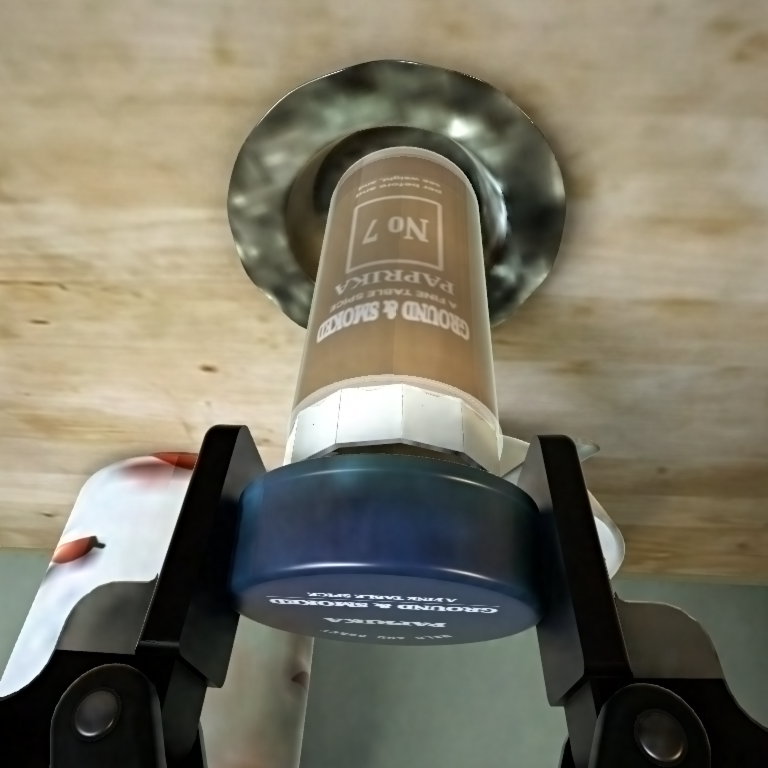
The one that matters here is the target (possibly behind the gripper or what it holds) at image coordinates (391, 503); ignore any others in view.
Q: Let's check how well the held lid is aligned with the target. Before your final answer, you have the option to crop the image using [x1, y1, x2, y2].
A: [190, 260, 650, 720]
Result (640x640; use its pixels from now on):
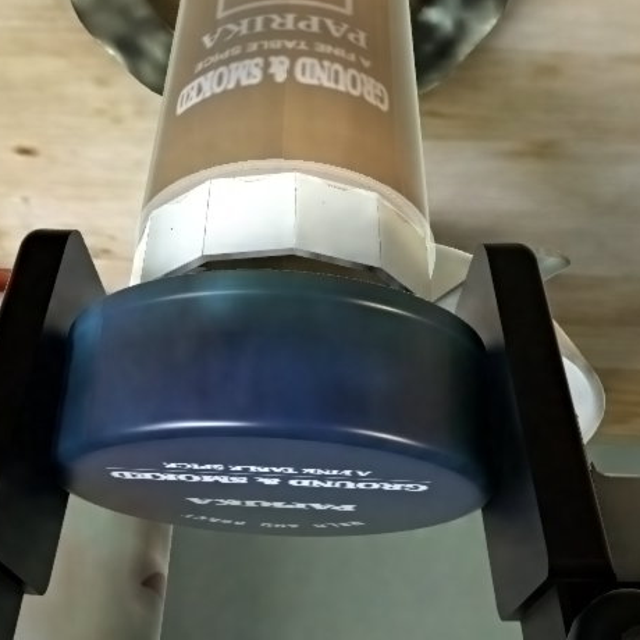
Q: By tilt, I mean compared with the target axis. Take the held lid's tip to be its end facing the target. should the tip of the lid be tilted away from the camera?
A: yes
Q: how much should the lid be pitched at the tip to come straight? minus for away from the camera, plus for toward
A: -7°
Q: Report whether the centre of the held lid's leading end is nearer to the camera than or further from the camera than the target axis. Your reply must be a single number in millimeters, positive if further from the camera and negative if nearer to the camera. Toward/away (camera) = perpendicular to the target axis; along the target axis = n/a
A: -13
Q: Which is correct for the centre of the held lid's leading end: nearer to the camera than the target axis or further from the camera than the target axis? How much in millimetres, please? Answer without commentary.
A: 13 mm nearer
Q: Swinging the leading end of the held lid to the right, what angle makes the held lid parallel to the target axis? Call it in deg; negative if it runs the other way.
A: 0
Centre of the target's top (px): (280,339)
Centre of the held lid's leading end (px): (275,362)
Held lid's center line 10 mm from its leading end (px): (272,442)
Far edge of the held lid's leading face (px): (274,423)
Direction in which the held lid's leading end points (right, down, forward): [0.05, -0.83, 0.55]
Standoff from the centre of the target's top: 10 mm
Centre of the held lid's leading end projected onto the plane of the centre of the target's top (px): (278,291)
